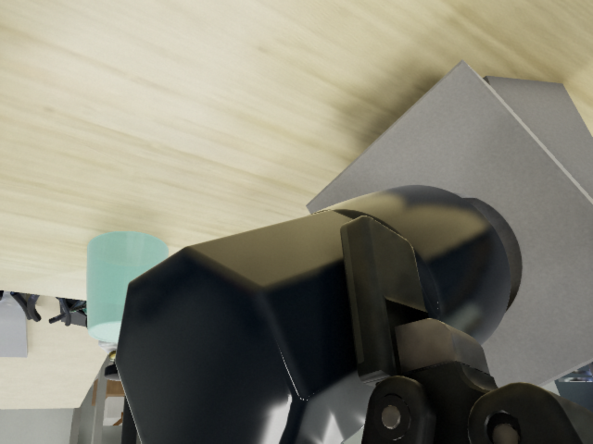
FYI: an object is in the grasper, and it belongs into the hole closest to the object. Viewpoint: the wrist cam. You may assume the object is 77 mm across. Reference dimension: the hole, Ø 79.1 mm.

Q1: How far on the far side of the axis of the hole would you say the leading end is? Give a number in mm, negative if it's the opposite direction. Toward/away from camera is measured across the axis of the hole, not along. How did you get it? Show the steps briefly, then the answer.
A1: Leading end at (415, 273), hole at (445, 263)
Gap along the axis ≈ 64.5 mm
Pushed straight in, it lands at (463, 267)
Its miss has a component of 17.6 px nearer to the camera
Scale that way ≈ 1.81 px/mm
Offset = 17.6 / 1.81 = 9.7 mm
So: -9.7
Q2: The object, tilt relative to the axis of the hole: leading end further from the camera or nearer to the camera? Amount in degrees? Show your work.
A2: Leading end at (415, 273)
50 mm back along its center line: (364, 297)
If it were straight, that would be at (357, 280)
The difference has a component of 4.9 px nearer to the camera
At about 2.51 px/mm, that's 4.9 / 2.51 = 2.0 mm
Its rear end leans asin(2.0 / 50) = 2° that way, so its leading end points further from the camera
So: further, 2 degrees
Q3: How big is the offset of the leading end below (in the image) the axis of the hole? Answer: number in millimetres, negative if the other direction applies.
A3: 3.4
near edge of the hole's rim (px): (521, 254)
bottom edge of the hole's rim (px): (455, 335)
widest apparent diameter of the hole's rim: 145 px
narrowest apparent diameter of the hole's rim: 139 px
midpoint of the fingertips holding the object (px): (284, 265)
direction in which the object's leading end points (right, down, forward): [0.56, -0.07, 0.83]
